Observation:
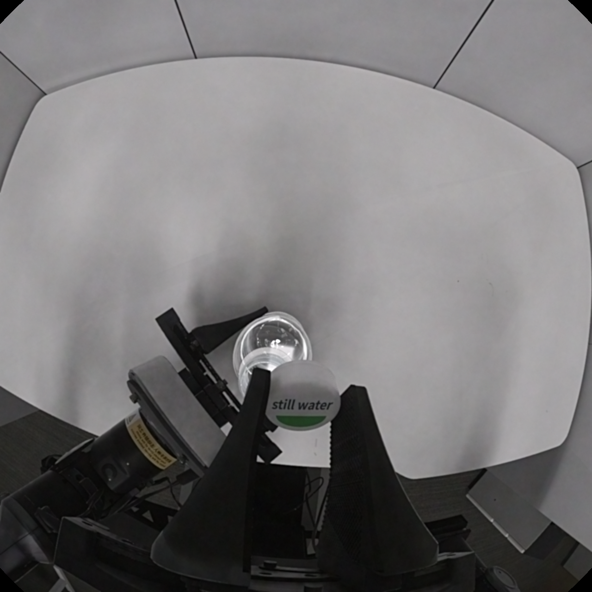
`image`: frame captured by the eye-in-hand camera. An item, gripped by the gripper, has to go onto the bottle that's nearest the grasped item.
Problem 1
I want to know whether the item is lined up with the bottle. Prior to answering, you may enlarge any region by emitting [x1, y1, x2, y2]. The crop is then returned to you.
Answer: [210, 270, 410, 470]
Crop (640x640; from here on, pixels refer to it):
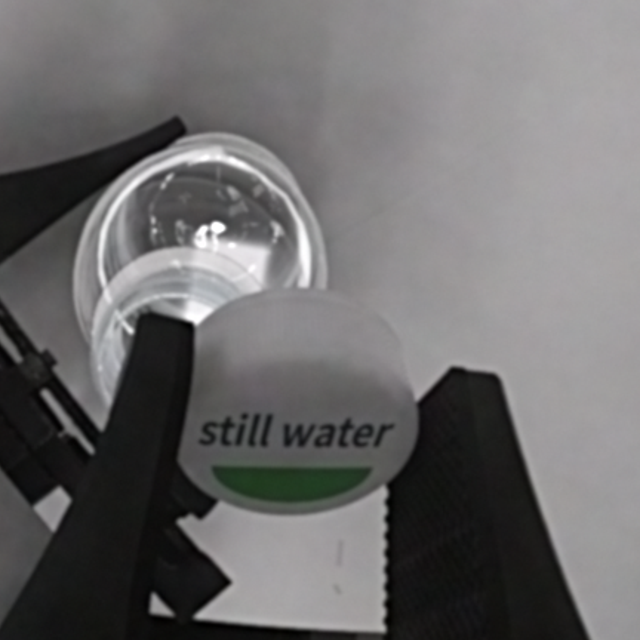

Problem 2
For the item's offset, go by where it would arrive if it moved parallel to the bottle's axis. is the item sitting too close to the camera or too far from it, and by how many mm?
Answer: too close to the camera, 4 mm

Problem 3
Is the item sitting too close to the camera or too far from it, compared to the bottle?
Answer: Too close

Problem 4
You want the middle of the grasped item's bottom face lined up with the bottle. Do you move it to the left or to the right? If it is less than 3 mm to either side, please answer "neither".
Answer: Left

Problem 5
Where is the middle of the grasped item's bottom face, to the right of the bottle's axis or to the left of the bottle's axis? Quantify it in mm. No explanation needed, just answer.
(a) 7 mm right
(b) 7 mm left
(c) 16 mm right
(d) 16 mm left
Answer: c

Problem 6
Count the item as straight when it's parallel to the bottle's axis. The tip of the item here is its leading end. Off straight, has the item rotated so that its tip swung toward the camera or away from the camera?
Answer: Toward the camera

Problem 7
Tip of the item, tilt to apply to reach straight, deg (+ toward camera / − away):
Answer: -25°

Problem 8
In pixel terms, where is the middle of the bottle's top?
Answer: [176, 369]

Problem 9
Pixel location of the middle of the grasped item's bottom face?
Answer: [290, 379]

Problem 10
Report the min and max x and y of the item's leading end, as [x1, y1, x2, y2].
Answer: [173, 286, 406, 457]

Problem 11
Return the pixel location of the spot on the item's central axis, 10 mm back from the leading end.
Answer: [295, 431]

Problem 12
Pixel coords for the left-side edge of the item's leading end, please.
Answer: [173, 374]

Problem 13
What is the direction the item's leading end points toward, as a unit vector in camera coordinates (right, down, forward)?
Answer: [-0.04, -0.40, 0.92]

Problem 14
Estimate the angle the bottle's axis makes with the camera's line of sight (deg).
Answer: 18°

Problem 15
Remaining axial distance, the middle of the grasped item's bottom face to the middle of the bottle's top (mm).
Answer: 15 mm

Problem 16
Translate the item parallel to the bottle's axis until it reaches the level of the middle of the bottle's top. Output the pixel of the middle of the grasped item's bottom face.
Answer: [286, 349]
